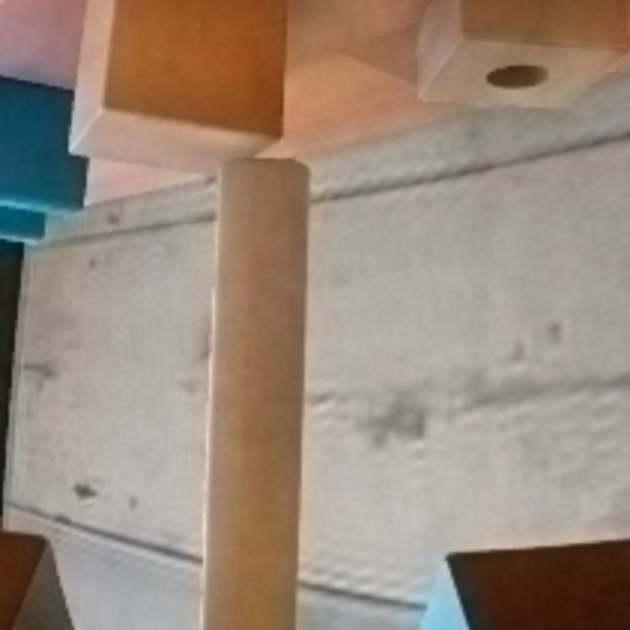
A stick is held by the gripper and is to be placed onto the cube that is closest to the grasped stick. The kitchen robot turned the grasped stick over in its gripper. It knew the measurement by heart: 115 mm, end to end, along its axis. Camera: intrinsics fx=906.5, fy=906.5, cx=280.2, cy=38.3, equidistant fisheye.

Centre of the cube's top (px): (168, 148)
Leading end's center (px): (264, 166)
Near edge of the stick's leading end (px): (268, 157)
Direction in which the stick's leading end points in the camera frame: [0.02, -0.94, 0.34]
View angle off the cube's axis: 74 degrees
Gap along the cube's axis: 0.9 mm
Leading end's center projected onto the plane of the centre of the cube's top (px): (265, 161)
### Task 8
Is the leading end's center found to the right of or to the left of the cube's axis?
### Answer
Right
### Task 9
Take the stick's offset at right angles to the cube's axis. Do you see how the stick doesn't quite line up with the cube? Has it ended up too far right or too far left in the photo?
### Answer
It's ended up too far right.
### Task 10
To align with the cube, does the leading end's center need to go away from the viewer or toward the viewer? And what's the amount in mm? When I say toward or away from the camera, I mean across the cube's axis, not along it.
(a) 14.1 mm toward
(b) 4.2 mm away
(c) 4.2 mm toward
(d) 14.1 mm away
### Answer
c
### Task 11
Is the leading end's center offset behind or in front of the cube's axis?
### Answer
Behind
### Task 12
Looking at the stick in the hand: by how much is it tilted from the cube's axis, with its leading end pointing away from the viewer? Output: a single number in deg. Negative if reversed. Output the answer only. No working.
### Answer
-4
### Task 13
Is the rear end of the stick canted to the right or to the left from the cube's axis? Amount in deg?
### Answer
Right, 1 degree
